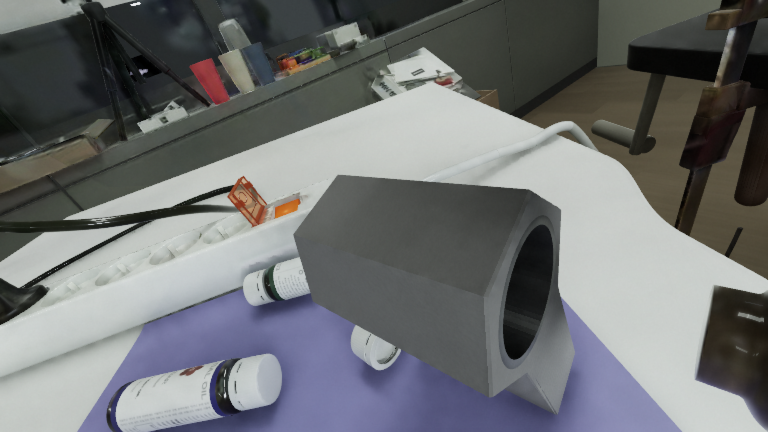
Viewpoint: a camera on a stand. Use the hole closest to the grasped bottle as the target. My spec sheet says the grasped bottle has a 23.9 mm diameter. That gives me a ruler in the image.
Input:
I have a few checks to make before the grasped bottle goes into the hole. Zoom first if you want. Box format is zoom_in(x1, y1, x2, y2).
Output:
zoom_in(398, 62, 768, 432)
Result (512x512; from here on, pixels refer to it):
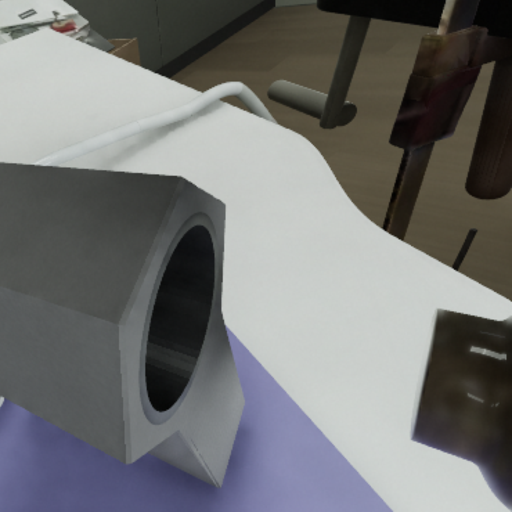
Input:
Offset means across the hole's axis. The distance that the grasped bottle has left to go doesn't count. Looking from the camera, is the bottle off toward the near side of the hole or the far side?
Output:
Far side
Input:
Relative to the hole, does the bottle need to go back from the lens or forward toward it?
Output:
Forward toward the lens, 3.5 mm.
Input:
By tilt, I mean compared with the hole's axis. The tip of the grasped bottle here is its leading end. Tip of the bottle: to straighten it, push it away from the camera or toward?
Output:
Toward
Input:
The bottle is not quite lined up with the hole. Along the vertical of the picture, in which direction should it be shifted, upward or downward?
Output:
Downward
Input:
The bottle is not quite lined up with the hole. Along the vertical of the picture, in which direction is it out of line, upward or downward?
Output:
Upward
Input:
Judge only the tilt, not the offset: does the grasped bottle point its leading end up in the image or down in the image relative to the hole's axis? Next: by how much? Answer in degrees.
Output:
up, 1°
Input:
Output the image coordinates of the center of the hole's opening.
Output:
(184, 317)
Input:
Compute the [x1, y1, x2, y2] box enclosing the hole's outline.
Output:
[145, 225, 214, 411]
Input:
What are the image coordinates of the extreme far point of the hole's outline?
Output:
(208, 323)
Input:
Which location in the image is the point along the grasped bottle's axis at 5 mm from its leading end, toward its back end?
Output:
(486, 390)
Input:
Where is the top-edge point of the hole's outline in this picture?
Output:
(205, 227)
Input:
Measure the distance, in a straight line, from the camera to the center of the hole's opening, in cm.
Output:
7.6 cm
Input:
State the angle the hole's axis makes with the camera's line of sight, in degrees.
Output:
75°
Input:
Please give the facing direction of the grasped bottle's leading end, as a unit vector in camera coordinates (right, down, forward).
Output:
[-0.71, -0.15, 0.69]
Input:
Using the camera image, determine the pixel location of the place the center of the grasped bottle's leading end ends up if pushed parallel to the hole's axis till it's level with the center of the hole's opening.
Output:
(193, 310)
